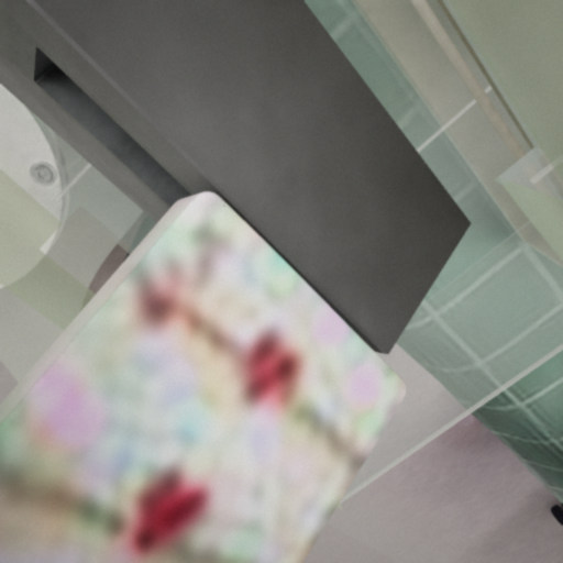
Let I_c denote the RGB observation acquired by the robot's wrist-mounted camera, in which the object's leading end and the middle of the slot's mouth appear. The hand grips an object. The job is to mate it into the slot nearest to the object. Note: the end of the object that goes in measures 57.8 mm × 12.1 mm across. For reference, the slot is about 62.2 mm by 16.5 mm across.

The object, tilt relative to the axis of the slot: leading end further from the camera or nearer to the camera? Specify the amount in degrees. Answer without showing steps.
1° nearer
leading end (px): (305, 293)
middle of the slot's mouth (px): (173, 194)
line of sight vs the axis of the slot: 74°
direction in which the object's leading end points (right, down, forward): [0.58, -0.77, 0.25]
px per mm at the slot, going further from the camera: 1.7
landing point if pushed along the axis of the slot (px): (307, 291)
